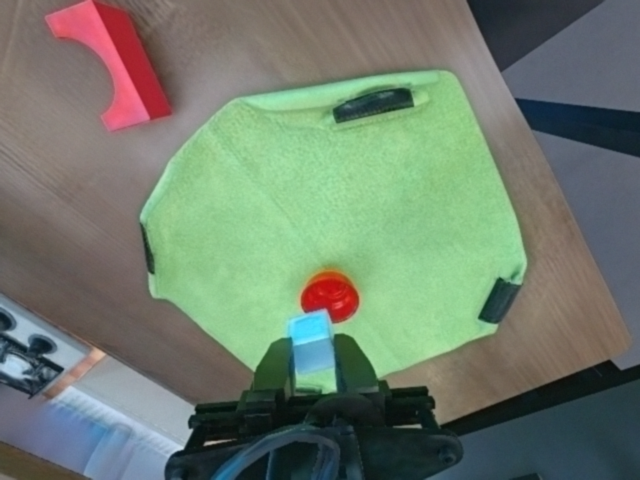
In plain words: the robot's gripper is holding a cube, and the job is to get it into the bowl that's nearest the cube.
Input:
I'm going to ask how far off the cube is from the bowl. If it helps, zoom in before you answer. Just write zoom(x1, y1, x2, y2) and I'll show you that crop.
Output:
zoom(240, 130, 490, 380)
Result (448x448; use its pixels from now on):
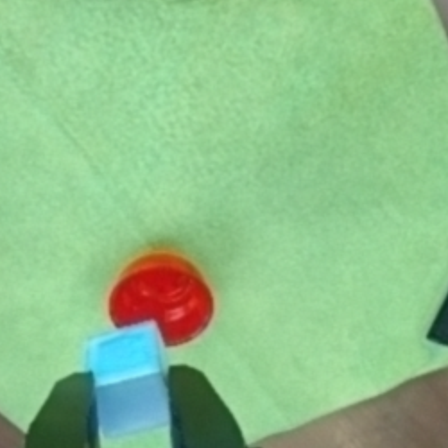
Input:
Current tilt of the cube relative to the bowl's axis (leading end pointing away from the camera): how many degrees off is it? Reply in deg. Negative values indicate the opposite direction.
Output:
3
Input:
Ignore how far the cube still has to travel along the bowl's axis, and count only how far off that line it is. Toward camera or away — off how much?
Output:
23.8 mm toward the camera.
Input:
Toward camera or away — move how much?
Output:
23.8 mm away from the camera.
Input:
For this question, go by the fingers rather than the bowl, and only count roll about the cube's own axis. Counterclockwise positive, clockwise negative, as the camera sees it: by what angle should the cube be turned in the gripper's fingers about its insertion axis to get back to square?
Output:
-13°
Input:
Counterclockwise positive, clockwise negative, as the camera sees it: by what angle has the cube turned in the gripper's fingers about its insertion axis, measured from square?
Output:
13°
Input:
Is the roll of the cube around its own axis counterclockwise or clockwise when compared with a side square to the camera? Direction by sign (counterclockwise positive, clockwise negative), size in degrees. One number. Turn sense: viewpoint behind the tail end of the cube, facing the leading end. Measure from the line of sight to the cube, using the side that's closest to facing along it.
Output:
15
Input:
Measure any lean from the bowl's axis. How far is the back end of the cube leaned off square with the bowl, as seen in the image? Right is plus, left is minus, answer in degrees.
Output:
4°
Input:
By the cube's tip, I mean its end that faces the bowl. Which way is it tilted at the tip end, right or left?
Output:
left
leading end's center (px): (130, 352)
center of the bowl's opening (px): (160, 308)
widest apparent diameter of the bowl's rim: 95 px
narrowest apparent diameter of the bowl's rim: 73 px
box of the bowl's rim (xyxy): [113, 270, 208, 343]
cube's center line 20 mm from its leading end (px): (131, 398)
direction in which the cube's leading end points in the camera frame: [-0.05, -0.44, 0.90]
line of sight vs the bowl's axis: 41°
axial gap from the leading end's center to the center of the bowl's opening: 50.5 mm
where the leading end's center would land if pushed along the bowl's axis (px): (135, 264)
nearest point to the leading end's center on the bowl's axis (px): (161, 401)
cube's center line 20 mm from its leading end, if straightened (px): (127, 400)
